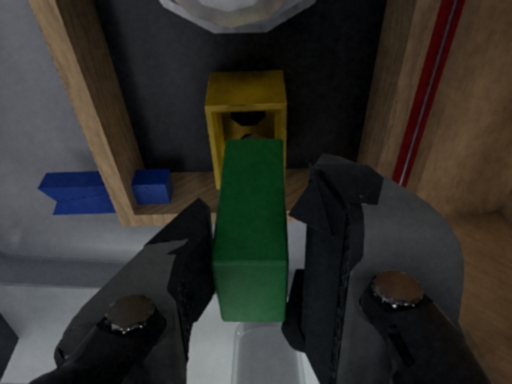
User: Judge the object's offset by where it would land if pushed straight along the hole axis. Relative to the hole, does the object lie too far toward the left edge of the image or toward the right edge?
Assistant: It lies too far toward the right edge.
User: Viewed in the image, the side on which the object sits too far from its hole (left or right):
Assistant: Right
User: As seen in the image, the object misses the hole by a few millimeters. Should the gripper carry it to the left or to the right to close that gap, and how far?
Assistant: To the left, 2.6 mm
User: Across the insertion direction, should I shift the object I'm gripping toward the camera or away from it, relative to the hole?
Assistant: I should shift it toward the camera.
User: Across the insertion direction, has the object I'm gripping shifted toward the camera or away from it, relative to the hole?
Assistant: It has shifted away from the camera.
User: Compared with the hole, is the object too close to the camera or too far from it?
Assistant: Too far
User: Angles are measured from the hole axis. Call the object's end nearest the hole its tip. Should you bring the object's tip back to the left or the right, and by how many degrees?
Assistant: The left, 2°
